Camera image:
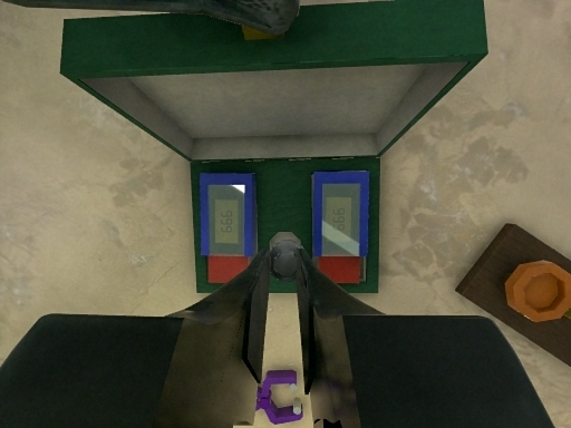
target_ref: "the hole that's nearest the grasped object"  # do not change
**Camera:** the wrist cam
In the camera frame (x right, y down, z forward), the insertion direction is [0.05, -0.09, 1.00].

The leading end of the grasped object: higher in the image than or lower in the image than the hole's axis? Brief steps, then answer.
Leading end at (287, 258), hole at (284, 247)
Gap along the axis ≈ 63.2 mm
Pushed straight in, it lands at (290, 240)
Its miss has a component of 6.9 px up in the image
Scale that way ≈ 1.06 px/mm
Offset = 6.9 / 1.06 = 6.5 mm
=> Higher
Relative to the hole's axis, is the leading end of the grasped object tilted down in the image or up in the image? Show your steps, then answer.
Leading end at (287, 258)
20 mm back along its center line: (286, 262)
If it were straight, that would be at (286, 268)
The difference has a component of 5.1 px up in the image
At about 1.66 px/mm, that's 5.1 / 1.66 = 3.1 mm
Its tail end leans asin(3.1 / 20) = 9° that way, so its leading end points down in the image
=> Down
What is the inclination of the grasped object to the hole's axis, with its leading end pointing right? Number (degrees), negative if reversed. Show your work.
Leading end at (287, 258)
20 mm back along its center line: (286, 262)
If it were straight, that would be at (286, 268)
The difference has a component of 0.5 px right
At about 1.7 px/mm, that's 0.5 / 1.7 = 0.3 mm
Its tail end leans asin(0.3 / 20) = 1° that way, so its leading end points left
=> -1
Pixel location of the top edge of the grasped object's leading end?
(287, 239)
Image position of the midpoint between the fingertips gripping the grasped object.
(286, 245)
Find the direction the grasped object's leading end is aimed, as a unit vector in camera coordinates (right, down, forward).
[0.03, 0.07, 1.00]
